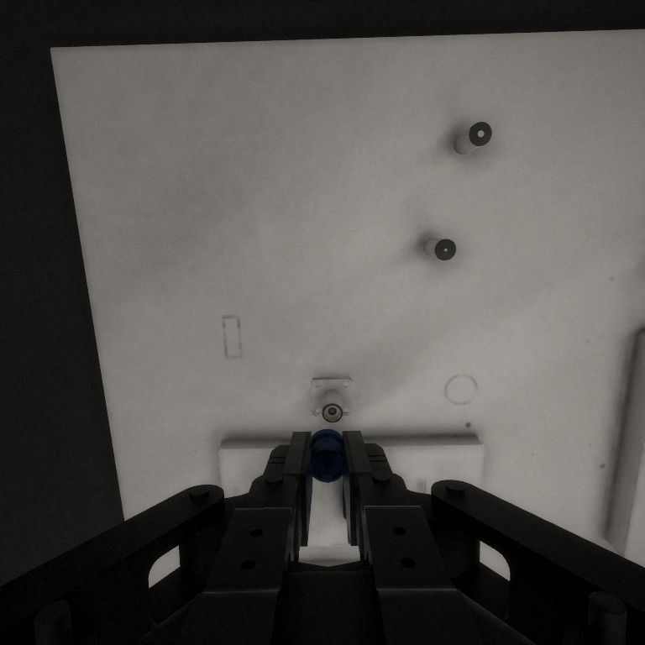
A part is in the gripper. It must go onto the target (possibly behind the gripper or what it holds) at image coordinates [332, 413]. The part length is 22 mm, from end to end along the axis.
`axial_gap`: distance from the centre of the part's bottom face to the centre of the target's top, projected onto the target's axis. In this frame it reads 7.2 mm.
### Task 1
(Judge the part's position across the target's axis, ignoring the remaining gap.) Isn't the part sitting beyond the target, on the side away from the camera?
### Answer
Yes
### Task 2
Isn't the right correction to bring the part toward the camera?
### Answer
Yes
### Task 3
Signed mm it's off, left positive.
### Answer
2 mm
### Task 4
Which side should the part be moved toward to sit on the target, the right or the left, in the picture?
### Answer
right
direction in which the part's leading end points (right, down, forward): [0.00, -0.22, 0.98]
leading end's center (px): (327, 445)
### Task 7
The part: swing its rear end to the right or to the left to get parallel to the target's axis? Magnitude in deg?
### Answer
1° left
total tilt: 1°
